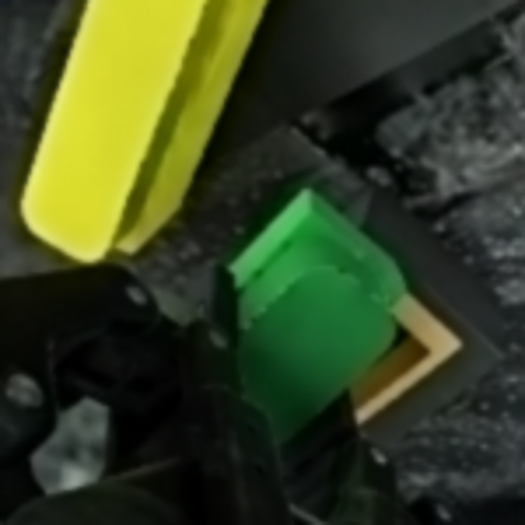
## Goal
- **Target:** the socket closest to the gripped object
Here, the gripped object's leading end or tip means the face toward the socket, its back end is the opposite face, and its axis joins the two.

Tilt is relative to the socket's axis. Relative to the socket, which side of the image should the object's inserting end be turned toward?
Right

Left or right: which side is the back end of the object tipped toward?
Right

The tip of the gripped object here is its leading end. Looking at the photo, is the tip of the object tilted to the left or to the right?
To the left.

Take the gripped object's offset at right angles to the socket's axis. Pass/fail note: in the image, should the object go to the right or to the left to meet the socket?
To the right

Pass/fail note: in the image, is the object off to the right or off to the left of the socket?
Off to the left

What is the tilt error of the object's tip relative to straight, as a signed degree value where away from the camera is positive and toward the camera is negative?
+6°

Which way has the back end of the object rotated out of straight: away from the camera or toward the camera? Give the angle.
Toward the camera, 6°

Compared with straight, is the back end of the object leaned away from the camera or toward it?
Toward the camera

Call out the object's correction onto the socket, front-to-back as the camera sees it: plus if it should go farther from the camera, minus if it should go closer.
+22.1 mm
